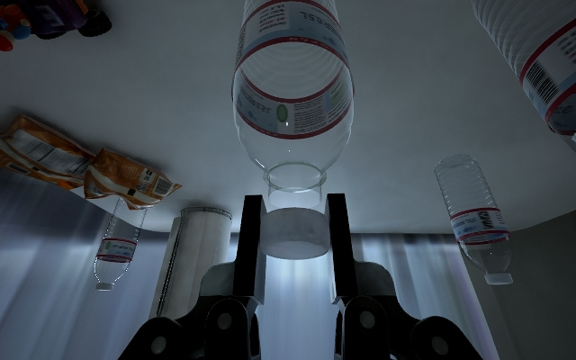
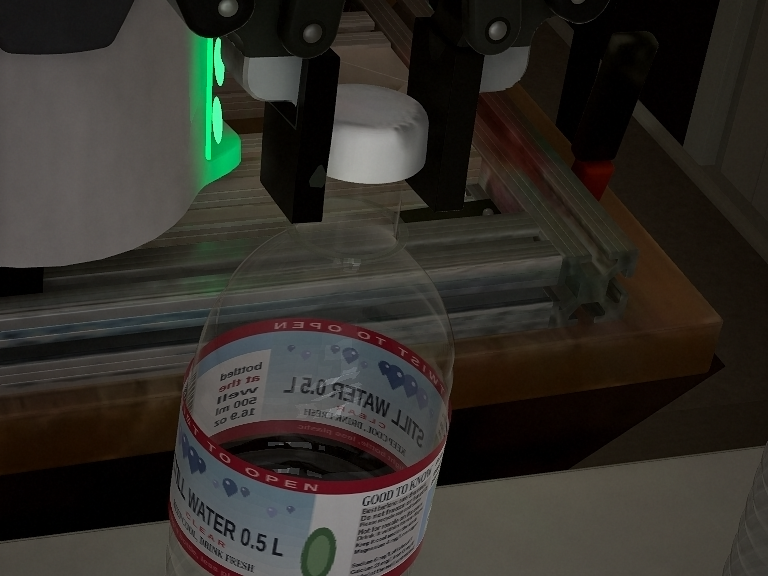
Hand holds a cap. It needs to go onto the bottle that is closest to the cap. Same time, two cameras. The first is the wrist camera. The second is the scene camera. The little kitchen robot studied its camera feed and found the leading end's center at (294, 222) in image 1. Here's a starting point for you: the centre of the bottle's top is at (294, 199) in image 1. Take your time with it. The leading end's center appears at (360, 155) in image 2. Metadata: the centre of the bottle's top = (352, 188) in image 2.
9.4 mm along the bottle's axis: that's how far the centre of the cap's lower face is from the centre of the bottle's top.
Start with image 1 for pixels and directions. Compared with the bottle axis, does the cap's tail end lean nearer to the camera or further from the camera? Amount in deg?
4 degrees nearer
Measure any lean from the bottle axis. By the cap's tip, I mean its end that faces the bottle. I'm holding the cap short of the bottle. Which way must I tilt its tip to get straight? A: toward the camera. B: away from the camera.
A
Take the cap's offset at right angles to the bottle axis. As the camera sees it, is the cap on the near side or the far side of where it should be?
the far side
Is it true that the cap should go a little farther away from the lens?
No
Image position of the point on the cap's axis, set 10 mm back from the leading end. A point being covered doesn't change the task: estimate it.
(294, 246)
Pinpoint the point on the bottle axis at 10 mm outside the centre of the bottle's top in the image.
(294, 222)
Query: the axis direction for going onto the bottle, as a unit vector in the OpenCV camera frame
[0.01, -0.87, 0.49]
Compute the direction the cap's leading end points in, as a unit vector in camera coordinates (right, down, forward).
[0.02, -0.83, 0.55]
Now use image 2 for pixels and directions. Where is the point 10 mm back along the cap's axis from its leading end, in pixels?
(364, 113)
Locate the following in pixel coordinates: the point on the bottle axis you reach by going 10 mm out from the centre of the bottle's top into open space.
(358, 148)
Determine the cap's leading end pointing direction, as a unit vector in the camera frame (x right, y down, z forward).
[-0.10, 0.87, 0.49]
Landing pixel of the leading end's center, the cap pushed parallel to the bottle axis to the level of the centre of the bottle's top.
(355, 192)
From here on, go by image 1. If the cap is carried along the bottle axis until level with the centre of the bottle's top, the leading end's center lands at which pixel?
(294, 201)
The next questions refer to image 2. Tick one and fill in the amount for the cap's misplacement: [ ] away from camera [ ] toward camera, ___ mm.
Toward camera, 1.9 mm
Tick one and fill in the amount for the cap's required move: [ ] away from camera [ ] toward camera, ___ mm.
Away from camera, 1.9 mm
